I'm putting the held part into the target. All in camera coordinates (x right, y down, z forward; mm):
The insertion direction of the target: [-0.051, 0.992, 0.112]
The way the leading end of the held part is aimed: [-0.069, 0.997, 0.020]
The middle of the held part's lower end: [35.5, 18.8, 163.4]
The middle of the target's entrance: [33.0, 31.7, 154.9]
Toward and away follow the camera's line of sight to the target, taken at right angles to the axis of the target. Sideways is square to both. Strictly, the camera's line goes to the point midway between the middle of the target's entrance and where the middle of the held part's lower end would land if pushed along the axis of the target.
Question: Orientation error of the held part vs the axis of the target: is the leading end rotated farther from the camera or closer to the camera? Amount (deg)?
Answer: closer, 5°
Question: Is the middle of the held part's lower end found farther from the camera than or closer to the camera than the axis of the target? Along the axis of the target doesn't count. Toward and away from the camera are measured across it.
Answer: farther
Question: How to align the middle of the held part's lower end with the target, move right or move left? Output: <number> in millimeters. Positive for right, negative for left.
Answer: 0.4
